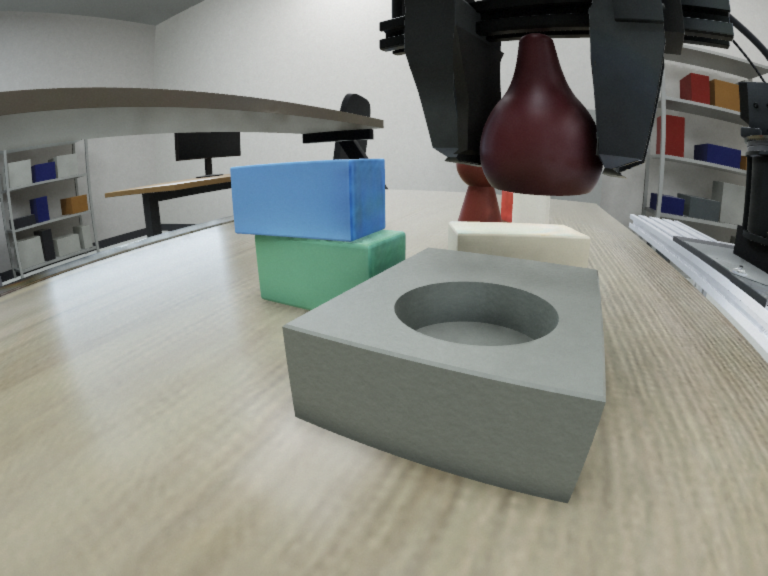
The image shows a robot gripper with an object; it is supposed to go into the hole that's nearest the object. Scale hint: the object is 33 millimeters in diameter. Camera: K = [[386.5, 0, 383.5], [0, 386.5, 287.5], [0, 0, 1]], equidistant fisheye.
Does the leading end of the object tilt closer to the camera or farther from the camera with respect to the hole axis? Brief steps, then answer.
Leading end at (541, 185)
30 mm back along its center line: (538, 73)
If it were straight, that would be at (542, 75)
The difference has a component of 2.7 px closer to the camera
At about 0.84 px/mm, that's 2.7 / 0.84 = 3.2 mm
Its tail end leans asin(3.2 / 30) = 6° that way, so its leading end points farther from the camera
Answer: farther

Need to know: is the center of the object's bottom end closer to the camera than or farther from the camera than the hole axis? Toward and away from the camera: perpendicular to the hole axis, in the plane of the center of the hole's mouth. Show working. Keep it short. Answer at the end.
Leading end at (541, 185), hole at (477, 307)
Gap along the axis ≈ 27.6 mm
Pushed straight in, it lands at (533, 284)
Its miss has a component of 28.4 px farther from the camera
Scale that way ≈ 1.29 px/mm
Offset = 28.4 / 1.29 = 22.0 mm
Answer: farther
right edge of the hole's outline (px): (558, 316)
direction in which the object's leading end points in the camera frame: [0.09, 0.91, 0.41]
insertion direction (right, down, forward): [0.01, 0.94, 0.33]
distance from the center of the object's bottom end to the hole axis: 26.1 mm
